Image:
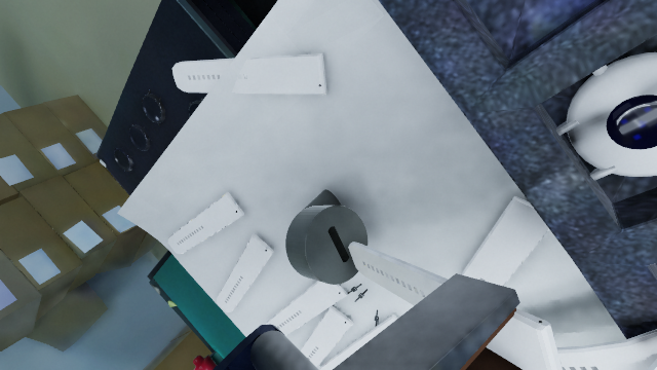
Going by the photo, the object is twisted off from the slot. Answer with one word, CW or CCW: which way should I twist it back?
CCW
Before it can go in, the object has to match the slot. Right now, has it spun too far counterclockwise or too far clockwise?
clockwise
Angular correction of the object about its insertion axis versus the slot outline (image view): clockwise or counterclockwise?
counterclockwise
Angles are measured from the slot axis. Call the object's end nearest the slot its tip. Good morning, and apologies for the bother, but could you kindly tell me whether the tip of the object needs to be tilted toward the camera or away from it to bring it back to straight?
Toward
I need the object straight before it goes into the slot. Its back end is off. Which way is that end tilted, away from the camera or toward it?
Toward the camera.
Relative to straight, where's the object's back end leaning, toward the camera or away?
It's leaning toward the camera.
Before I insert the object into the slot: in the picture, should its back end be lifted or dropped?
Lifted
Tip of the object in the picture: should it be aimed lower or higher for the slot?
lower
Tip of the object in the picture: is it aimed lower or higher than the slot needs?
higher
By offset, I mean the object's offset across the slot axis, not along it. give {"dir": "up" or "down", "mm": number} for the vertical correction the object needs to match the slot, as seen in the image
{"dir": "up", "mm": 5}
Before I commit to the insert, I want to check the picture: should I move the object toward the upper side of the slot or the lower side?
Move it toward the upper side in the picture.
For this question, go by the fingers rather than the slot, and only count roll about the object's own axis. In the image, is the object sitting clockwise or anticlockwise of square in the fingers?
clockwise
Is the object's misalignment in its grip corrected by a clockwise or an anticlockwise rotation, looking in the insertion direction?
Anticlockwise
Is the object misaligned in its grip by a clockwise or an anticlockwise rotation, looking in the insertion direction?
Clockwise
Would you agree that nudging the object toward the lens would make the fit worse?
No
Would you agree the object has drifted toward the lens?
No
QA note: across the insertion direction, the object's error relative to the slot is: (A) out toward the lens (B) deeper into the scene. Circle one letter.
B
